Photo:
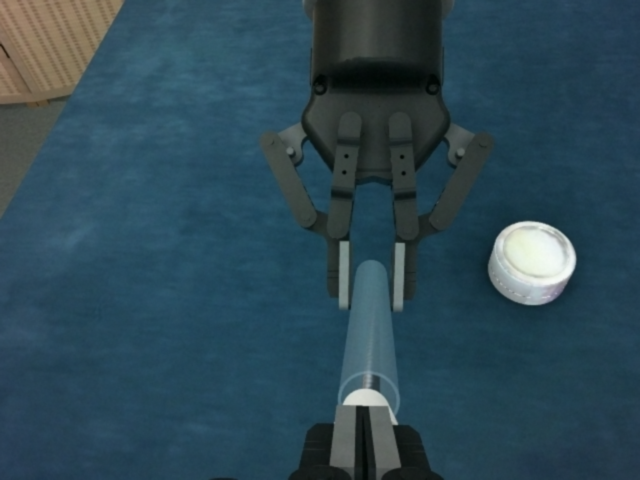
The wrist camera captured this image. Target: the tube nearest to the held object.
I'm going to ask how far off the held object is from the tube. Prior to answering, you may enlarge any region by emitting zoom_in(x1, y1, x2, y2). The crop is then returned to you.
zoom_in(310, 330, 430, 450)
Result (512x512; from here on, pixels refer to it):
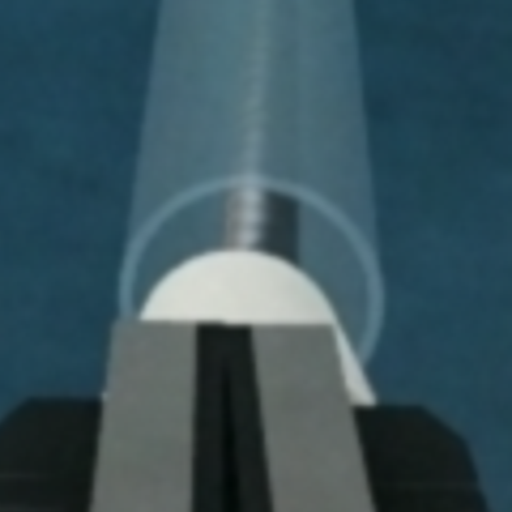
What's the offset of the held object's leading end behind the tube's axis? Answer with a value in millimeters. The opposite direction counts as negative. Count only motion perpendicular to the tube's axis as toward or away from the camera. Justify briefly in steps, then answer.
Leading end at [238, 348], tube at [250, 302]
Gap along the axis ≈ 14.4 mm
Pushed straight in, it lands at [239, 265]
Its miss has a component of 36.8 px toward the viewer
Scale that way ≈ 11.86 px/mm
Offset = 36.8 / 11.86 = 3.1 mm
=> -3.1
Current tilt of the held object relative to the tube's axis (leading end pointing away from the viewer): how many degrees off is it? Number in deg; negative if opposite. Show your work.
Leading end at [238, 348]
10 mm back along its center line: [238, 401]
If it were straight, that would be at [236, 413]
The difference has a component of 11.7 px toward the viewer
At about 13.48 px/mm, that's 11.7 / 13.48 = 0.9 mm
Its tail end leans asin(0.9 / 10) = 5° that way, so its leading end points away from the viewer
=> 5
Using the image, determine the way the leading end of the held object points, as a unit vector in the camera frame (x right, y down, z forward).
[0.08, -0.07, 0.99]
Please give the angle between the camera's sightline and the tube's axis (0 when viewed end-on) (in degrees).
25 degrees
